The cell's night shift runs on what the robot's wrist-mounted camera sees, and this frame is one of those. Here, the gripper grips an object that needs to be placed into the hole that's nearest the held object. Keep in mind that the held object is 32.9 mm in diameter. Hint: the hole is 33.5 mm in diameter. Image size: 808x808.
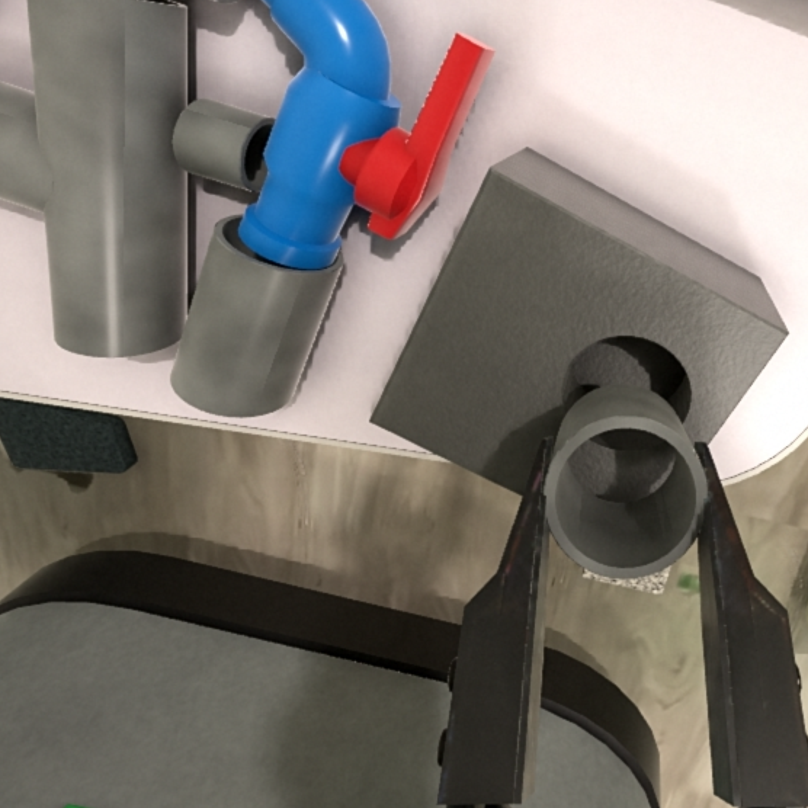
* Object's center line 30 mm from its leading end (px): (625, 492)
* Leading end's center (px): (621, 447)

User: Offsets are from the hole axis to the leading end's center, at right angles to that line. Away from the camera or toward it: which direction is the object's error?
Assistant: Away from the camera.

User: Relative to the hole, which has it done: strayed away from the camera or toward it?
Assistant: away
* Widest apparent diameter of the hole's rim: 130 px
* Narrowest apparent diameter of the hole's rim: 114 px
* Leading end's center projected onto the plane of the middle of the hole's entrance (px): (622, 435)
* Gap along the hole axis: 6 mm
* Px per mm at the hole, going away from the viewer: 3.4
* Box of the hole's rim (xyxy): [561, 335, 691, 450]
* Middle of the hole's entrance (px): (626, 395)

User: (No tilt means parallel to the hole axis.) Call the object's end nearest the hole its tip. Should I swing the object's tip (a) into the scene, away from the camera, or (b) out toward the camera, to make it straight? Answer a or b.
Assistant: b

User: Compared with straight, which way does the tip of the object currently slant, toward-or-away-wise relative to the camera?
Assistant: Away from the camera
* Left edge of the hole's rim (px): (561, 389)
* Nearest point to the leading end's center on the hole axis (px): (625, 407)

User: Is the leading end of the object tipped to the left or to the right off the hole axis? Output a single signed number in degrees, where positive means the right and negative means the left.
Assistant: -3

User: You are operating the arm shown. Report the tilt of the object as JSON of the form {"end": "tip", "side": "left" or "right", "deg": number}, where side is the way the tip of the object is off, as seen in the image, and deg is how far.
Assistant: {"end": "tip", "side": "left", "deg": 3}
